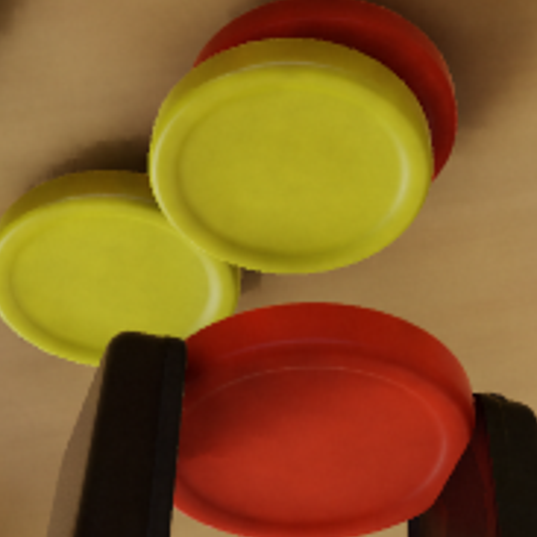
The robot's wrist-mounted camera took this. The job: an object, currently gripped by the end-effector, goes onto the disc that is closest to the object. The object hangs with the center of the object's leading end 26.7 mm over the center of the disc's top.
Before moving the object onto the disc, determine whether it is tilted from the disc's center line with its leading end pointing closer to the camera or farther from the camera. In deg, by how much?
Closer, 1.4 deg
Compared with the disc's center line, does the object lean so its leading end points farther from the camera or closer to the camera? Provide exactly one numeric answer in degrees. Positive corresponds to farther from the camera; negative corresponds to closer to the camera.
-1.4
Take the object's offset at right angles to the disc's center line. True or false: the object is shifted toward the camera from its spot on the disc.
False
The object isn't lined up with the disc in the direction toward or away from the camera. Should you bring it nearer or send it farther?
Nearer
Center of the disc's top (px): [292, 179]
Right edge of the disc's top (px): [434, 180]
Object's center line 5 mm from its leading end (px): [309, 450]
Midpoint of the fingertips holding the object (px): [305, 426]
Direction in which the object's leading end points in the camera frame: [-0.07, -0.63, 0.77]
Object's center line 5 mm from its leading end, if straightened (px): [309, 449]
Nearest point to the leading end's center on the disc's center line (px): [288, 369]
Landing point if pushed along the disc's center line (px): [309, 214]
